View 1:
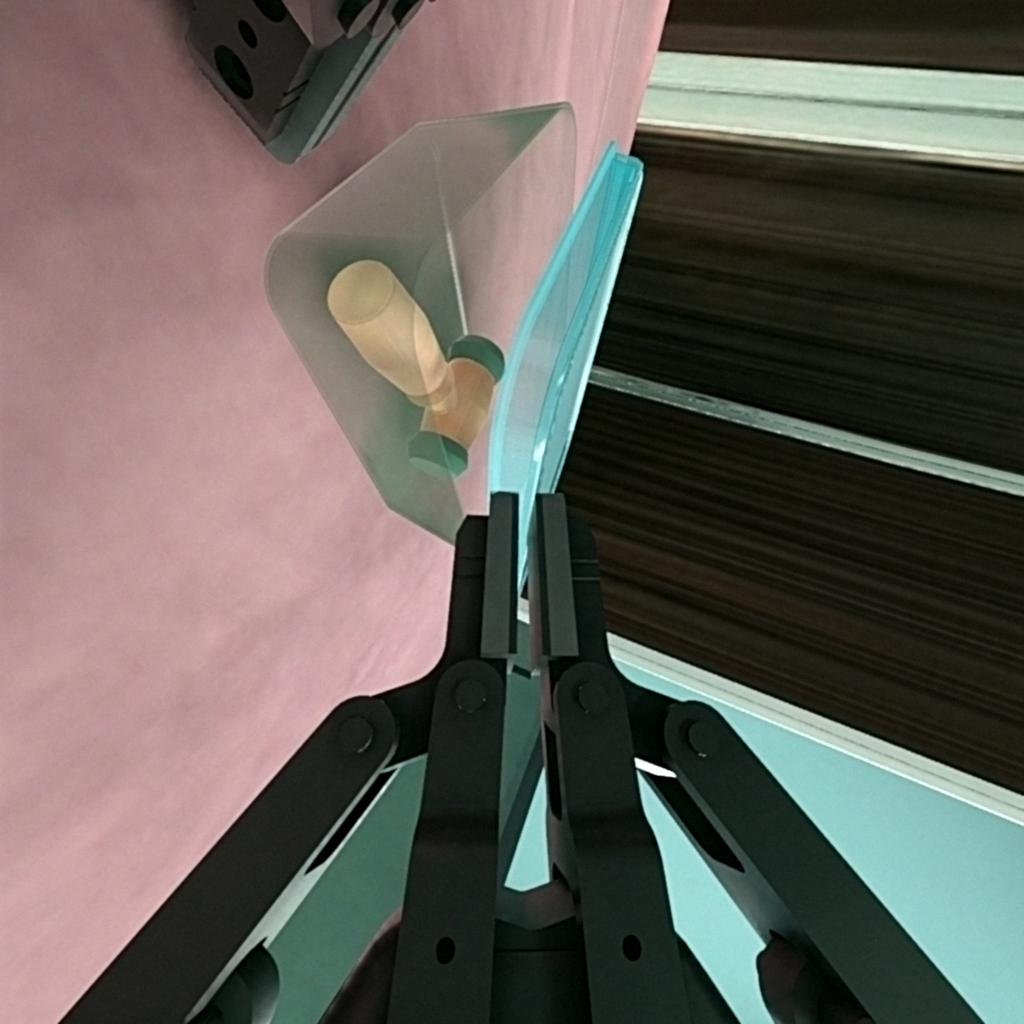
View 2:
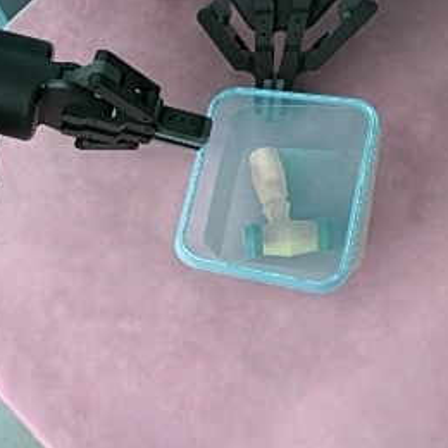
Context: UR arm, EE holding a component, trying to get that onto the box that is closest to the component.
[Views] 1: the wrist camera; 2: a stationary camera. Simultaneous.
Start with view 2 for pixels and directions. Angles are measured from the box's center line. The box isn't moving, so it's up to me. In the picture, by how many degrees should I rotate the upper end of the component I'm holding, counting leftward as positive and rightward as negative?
5°
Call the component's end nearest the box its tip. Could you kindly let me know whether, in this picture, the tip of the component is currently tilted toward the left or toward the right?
The tip is tilted toward the left.
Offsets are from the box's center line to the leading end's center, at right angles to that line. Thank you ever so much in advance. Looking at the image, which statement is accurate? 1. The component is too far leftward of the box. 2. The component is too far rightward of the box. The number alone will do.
1
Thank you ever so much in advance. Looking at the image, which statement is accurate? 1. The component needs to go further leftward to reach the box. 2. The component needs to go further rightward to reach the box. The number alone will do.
2
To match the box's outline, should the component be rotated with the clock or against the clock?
against
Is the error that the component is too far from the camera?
No
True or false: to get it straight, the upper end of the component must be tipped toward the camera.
False
